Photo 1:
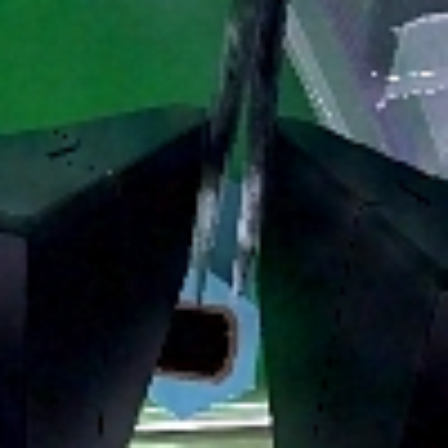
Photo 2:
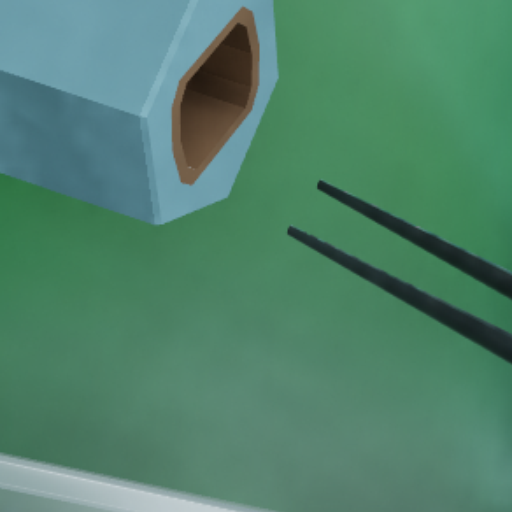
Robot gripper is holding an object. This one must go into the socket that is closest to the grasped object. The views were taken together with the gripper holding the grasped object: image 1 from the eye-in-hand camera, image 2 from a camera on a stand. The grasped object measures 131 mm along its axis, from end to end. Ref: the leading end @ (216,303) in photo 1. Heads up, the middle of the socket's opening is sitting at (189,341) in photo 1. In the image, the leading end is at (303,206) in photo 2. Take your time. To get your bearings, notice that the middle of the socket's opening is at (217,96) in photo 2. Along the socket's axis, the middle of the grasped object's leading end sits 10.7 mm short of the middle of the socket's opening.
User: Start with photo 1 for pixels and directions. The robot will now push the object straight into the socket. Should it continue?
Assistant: Not yet. Tilt the object's back end 15 degrees down in the image, pivoting on its leading end. Shift the object 4.5 mm left and 6.6 mm down in the image. Then push it straight in.
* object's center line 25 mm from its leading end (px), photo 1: (222,259)
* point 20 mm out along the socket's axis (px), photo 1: (187,345)
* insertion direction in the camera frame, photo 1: [-0.01, 0.03, 1.00]
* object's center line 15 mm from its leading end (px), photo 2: (440,279)
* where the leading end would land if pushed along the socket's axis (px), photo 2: (204,173)
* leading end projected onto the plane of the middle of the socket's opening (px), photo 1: (215,303)
